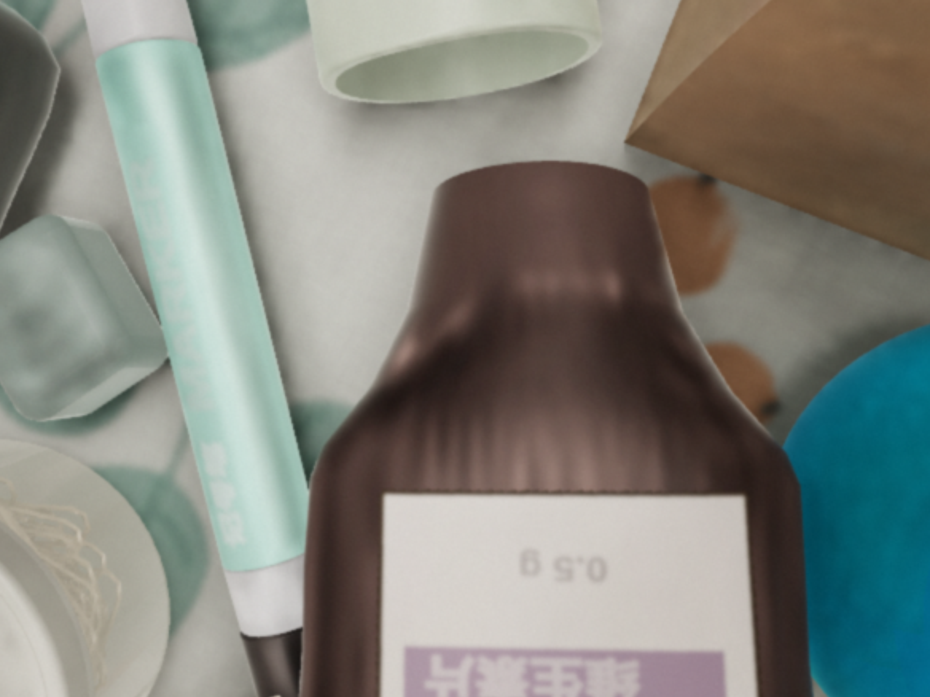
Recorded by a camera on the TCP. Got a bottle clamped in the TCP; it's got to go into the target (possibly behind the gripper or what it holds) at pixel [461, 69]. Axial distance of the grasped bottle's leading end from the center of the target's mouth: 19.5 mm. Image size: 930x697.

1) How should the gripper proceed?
Tilt the bottle's back end 8° right and 16° to the far side, pivoting on its leading end. Move the bottle 8.5 mm left and 5.0 mm to the near side. Then guide it straight in.
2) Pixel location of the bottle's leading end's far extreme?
[537, 235]
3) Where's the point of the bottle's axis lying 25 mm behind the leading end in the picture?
[539, 370]
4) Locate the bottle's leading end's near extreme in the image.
[542, 158]
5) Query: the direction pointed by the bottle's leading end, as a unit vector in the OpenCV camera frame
[0.02, -0.98, 0.19]
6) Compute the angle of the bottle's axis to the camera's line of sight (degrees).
70
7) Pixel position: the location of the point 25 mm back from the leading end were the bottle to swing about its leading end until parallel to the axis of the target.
[562, 369]
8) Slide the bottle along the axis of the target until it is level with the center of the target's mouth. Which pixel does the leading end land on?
[521, 67]
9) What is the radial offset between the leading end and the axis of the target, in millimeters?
9.8
